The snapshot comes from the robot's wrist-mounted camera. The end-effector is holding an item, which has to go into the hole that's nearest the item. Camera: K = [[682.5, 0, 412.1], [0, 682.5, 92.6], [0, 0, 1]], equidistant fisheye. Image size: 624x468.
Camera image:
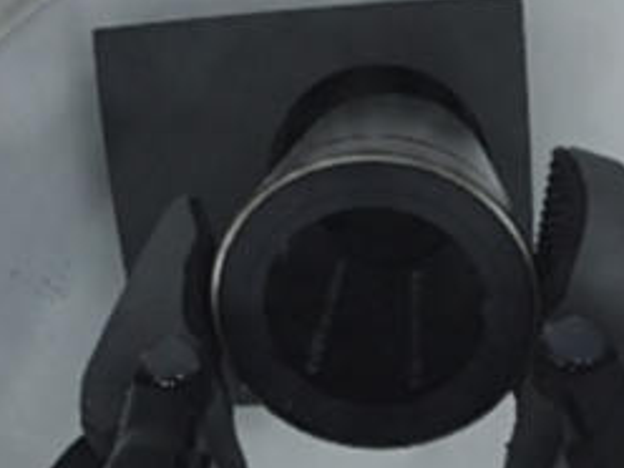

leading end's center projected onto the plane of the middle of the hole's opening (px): (389, 192)

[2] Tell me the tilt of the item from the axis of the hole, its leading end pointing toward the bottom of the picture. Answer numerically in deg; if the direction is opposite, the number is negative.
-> -0.8
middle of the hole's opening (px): (380, 176)

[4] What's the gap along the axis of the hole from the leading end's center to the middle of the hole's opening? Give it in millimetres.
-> Hard to tell from nearly end-on: about 0 to 16 mm. A side view would settle it.
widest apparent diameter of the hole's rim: 223 px
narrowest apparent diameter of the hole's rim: 216 px
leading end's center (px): (389, 195)

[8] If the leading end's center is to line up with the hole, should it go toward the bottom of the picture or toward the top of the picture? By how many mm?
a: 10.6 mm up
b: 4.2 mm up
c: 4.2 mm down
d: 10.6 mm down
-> b

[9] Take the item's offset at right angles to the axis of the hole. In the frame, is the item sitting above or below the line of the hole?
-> Below
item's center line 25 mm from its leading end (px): (385, 226)
